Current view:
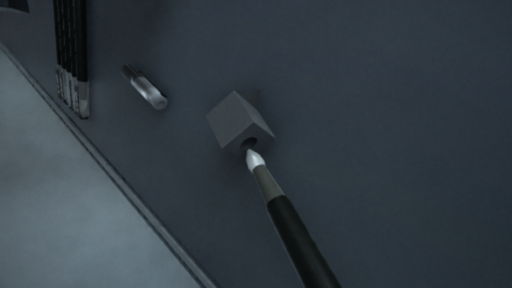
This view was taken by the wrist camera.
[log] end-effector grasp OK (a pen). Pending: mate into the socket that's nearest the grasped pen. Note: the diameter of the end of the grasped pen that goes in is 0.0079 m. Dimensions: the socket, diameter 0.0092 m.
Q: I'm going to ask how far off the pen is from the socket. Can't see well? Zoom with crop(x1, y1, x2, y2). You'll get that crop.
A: crop(190, 100, 290, 200)
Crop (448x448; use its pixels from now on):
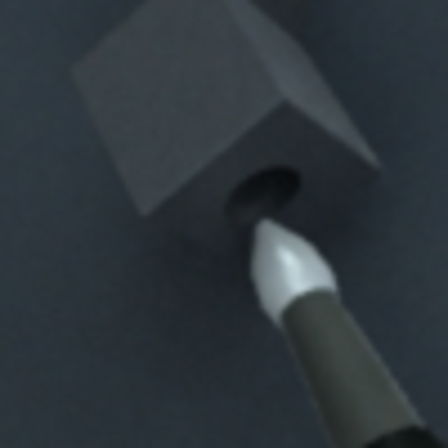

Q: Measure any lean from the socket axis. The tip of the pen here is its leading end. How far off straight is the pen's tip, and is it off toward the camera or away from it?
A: 10.4°, away from the camera

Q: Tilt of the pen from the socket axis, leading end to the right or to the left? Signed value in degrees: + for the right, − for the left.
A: 0.7

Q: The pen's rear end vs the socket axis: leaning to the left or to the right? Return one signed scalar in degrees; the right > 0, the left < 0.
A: -0.7
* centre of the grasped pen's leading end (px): x=263, y=226
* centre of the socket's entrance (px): x=262, y=195
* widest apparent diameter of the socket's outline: 85 px
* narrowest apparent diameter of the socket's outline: 45 px
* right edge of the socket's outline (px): x=299, y=174
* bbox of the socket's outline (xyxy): [223, 166, 300, 223]
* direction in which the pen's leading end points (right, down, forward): [-0.38, -0.64, 0.67]
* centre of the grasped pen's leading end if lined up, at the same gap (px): x=270, y=209
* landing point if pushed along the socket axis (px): x=255, y=213
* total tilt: 10.5°
